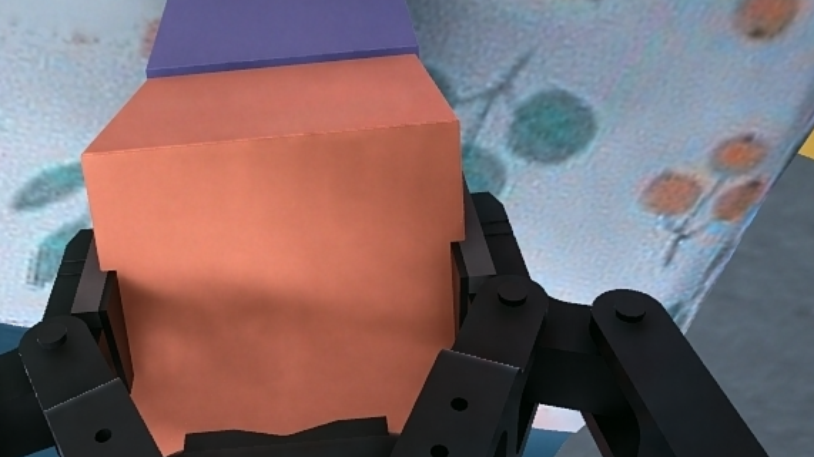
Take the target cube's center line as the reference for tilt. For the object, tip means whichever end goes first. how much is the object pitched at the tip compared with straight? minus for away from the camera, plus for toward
-15.4°
